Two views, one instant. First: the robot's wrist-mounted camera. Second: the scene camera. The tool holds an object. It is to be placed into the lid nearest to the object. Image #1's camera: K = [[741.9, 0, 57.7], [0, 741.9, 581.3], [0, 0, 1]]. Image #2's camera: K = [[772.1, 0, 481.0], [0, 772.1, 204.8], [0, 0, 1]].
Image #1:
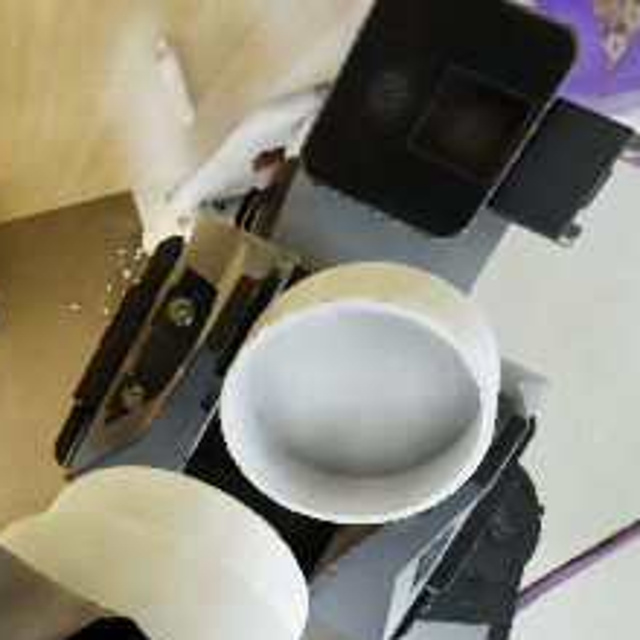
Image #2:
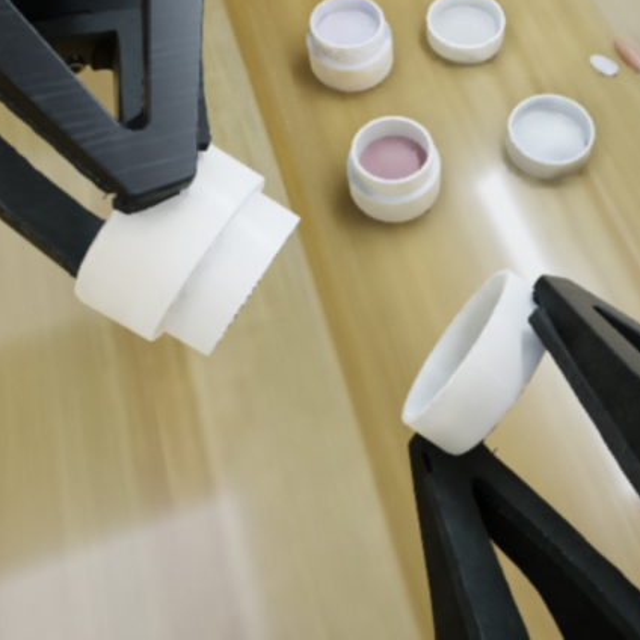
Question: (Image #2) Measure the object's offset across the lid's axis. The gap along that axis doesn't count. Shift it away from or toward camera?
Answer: Toward
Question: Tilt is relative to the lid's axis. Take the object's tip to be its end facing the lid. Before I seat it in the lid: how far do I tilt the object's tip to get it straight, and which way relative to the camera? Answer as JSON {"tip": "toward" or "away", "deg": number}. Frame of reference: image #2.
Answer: {"tip": "toward", "deg": 3}
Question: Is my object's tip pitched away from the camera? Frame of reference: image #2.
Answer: Yes.
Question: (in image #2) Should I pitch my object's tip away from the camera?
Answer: No.
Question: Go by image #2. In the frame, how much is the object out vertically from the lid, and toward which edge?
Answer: 11.8 mm, toward the bottom edge
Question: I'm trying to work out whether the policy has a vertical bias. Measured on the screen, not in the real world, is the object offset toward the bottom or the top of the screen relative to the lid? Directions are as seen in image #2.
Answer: Bottom
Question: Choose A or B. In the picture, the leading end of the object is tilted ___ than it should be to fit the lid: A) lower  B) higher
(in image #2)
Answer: B
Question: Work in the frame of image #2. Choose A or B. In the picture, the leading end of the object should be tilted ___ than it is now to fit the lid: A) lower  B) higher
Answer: A
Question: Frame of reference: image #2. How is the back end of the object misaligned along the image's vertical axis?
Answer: Tilted down
